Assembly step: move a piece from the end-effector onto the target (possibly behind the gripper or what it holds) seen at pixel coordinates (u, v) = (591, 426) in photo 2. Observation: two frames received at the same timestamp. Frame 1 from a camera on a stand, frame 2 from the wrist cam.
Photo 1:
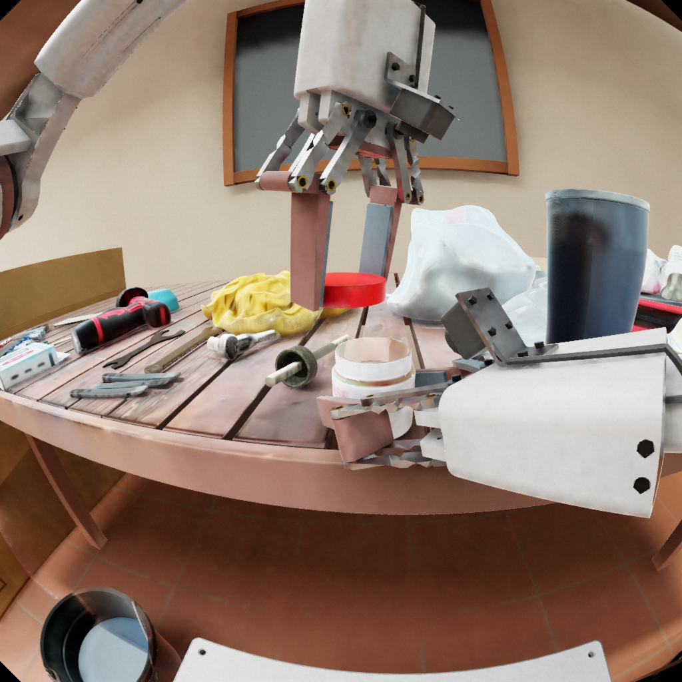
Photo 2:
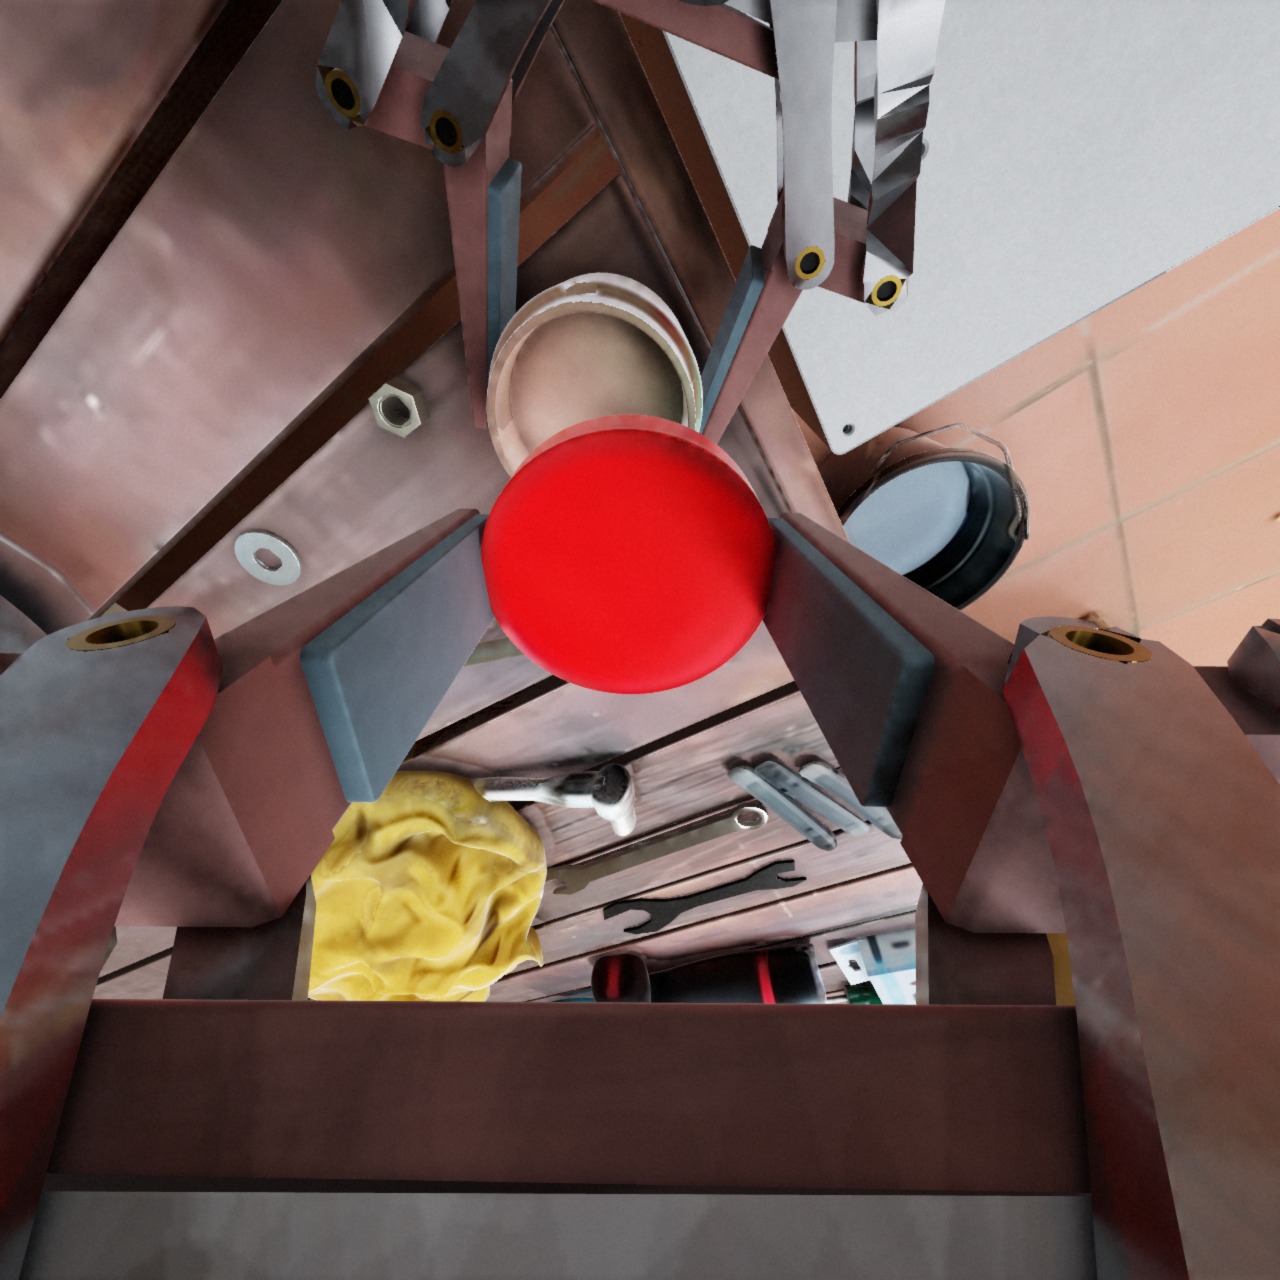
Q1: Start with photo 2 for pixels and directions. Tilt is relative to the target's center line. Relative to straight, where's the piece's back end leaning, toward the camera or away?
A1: It's leaning toward the camera.
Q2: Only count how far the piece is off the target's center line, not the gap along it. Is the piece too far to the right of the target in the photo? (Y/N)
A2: Y
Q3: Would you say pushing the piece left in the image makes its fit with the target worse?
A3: No
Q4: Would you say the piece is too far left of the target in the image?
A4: No
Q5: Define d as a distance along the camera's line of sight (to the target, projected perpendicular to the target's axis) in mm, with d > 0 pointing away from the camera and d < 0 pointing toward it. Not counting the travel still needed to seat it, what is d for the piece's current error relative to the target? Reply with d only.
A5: 15.0
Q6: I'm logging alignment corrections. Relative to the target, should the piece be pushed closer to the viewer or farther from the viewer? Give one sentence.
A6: It should be pushed closer to the viewer.
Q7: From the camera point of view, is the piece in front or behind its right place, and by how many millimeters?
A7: Behind, 15.0 mm
